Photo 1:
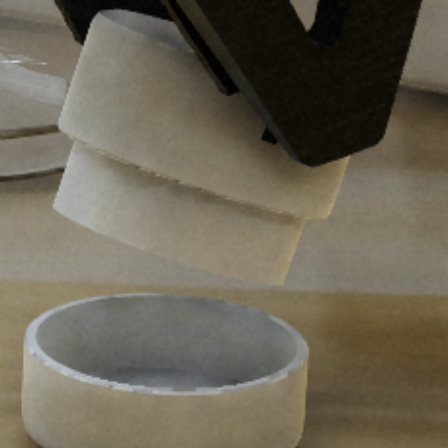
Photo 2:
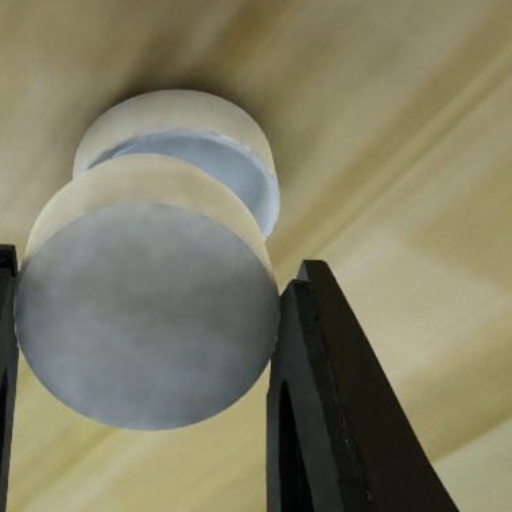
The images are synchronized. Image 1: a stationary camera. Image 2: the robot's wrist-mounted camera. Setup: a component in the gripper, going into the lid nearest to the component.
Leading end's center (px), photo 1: [168, 243]
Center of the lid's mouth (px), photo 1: [166, 340]
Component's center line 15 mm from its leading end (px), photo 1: [208, 124]
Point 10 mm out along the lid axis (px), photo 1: [170, 261]
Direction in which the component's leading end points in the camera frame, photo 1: [-0.31, 0.94, 0.14]
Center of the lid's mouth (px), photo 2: [174, 211]
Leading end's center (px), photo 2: [144, 242]
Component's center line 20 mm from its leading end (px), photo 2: [144, 308]
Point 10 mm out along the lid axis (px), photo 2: [177, 255]
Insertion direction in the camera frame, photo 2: [0.06, -0.66, 0.75]
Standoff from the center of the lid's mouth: 10.1 mm
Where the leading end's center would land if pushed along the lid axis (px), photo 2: [142, 198]
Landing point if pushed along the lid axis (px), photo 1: [163, 323]
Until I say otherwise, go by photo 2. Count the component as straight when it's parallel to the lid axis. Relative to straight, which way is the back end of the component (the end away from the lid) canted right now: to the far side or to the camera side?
Camera side
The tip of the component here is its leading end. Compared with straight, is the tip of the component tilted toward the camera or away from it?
The tip is tilted 20° away from the camera.
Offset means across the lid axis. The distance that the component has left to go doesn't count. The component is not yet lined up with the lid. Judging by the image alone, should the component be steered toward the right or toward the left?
Toward the right
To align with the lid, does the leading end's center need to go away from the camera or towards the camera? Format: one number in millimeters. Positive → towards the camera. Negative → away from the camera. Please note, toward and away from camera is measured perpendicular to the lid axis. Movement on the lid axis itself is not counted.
-3.2
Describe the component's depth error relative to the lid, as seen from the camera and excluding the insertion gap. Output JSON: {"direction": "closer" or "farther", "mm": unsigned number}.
{"direction": "closer", "mm": 3.2}
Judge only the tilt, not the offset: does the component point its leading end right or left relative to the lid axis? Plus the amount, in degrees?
0°
